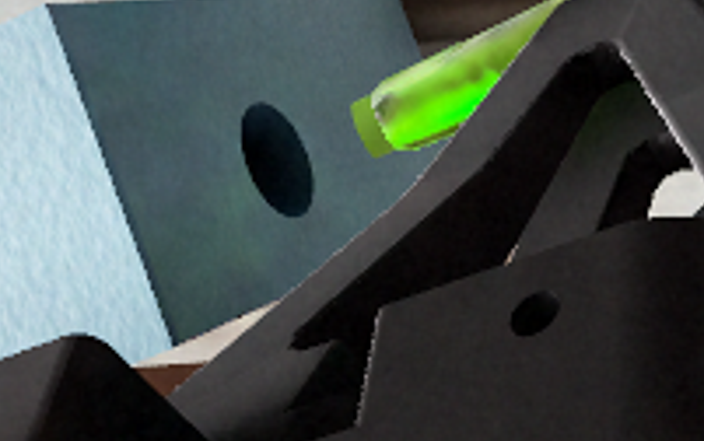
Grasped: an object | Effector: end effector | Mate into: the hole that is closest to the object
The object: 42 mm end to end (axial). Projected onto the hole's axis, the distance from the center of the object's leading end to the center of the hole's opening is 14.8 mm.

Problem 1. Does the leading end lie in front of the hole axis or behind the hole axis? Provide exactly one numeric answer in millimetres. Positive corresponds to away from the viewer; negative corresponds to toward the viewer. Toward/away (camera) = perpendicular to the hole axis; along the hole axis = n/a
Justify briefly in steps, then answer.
Leading end at [364, 130], hole at [278, 160]
Gap along the axis ≈ 14.8 mm
Pushed straight in, it lands at [256, 174]
Its miss has a component of 25.9 px toward the viewer
Scale that way ≈ 4.09 px/mm
Offset = 25.9 / 4.09 = 6.3 mm
Answer: -6.3
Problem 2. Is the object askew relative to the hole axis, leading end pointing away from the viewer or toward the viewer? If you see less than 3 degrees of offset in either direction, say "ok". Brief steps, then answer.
If it were straight, the object would be seen about 65° from end-on
It's seen about 75° from end-on
Its rear end leans 75 - 65 = 10° away from the viewer, so its leading end points toward the viewer
Answer: toward
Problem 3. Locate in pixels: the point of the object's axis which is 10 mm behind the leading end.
[443, 97]
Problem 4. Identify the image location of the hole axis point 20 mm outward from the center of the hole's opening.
[421, 101]
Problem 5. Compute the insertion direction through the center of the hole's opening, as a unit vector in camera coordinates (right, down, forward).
[-0.90, 0.37, 0.25]
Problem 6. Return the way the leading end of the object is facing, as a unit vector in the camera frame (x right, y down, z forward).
[-0.92, 0.39, 0.09]
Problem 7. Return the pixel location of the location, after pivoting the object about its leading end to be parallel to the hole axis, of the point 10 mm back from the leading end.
[439, 99]
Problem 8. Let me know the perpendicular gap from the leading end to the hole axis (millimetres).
6.4
